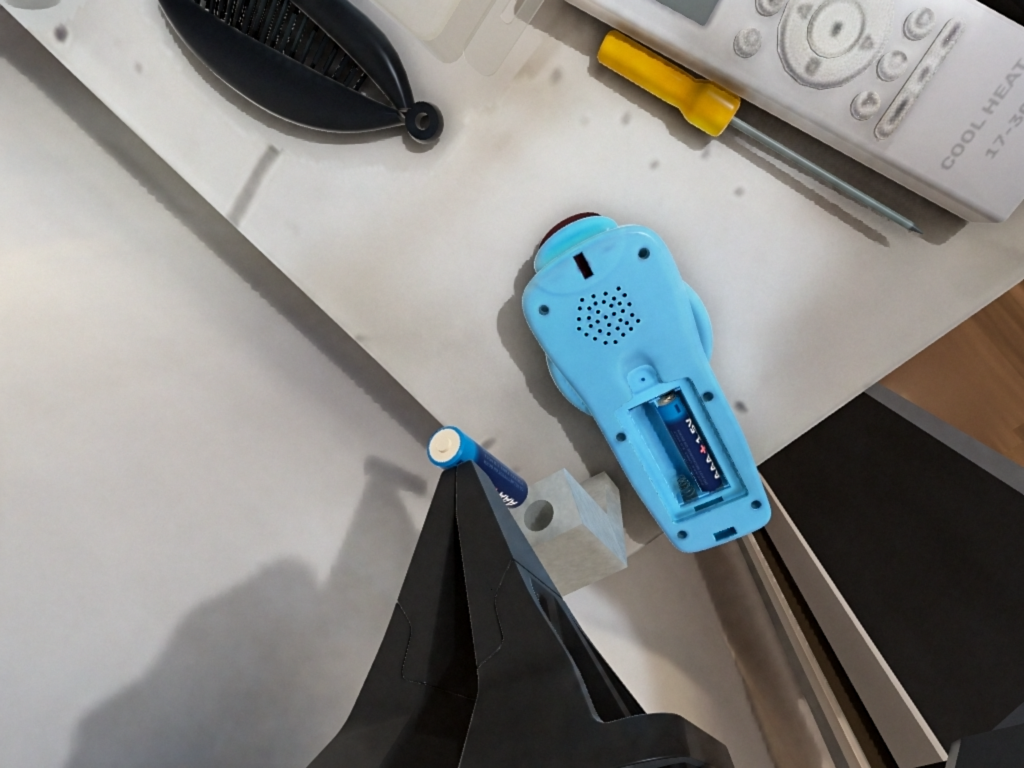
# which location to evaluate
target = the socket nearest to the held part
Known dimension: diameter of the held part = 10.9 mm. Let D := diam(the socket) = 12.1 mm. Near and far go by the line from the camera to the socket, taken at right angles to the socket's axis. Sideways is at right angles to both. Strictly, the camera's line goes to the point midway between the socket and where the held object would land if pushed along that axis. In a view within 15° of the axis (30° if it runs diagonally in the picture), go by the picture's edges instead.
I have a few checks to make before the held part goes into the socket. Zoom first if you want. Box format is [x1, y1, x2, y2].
[460, 400, 610, 550]
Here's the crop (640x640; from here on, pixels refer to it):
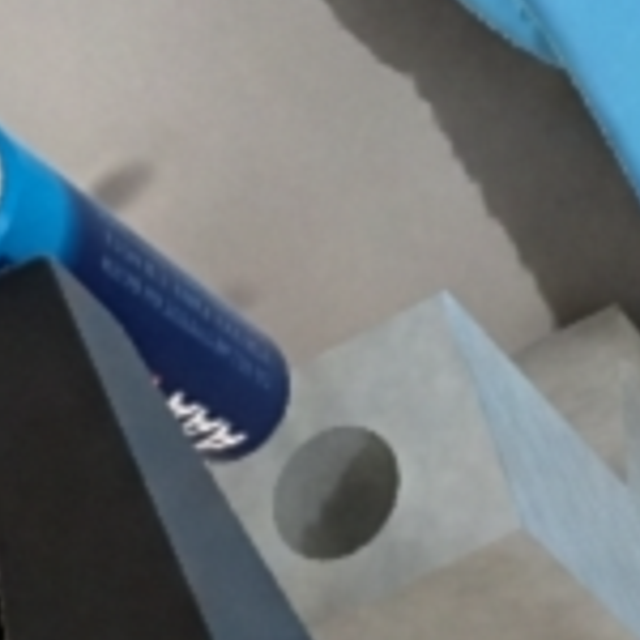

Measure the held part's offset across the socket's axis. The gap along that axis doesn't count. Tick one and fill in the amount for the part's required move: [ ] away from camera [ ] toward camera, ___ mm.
Away from camera, 4 mm

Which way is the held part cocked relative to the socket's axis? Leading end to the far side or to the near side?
Far side

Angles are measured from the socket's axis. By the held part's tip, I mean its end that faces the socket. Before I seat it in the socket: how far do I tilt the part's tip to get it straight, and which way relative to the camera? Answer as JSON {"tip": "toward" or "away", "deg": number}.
{"tip": "toward", "deg": 13}

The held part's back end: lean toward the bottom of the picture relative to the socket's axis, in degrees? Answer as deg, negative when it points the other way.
3

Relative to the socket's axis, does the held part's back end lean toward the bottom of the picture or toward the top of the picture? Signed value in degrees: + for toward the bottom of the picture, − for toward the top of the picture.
3

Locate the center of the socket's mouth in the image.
x=335, y=491

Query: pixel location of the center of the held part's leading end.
x=226, y=394

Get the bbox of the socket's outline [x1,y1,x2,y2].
[273, 425, 399, 560]

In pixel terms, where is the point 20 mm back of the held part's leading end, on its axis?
x=116, y=318

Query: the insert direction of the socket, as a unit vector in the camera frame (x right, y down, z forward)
[0.49, 0.57, 0.65]

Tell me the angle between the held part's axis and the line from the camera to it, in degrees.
27°

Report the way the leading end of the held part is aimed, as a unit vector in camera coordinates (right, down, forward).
[0.38, 0.43, 0.81]

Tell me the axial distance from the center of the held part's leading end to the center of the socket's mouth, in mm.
23 mm
